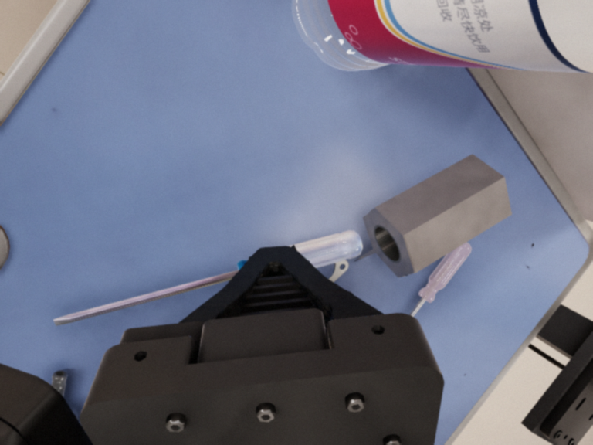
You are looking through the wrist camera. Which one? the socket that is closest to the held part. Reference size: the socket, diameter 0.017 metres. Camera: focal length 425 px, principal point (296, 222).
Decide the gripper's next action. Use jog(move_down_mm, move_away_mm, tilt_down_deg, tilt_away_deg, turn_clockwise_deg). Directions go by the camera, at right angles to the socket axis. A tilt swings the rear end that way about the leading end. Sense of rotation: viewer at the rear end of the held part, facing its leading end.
jog(6.8, -3.8, 14, 1, 0)
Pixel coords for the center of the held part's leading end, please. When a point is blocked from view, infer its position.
(360, 241)
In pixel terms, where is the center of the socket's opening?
(386, 244)
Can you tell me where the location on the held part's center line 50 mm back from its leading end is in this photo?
(252, 270)
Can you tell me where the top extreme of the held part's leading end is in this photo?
(356, 231)
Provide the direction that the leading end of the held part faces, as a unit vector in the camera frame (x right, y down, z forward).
[0.95, -0.23, 0.22]
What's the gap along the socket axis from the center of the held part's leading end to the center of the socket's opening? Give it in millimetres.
9 mm
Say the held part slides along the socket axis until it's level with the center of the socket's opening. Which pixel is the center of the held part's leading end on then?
(376, 232)
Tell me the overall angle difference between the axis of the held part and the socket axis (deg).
13.8°
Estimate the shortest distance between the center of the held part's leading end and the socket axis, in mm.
8 mm
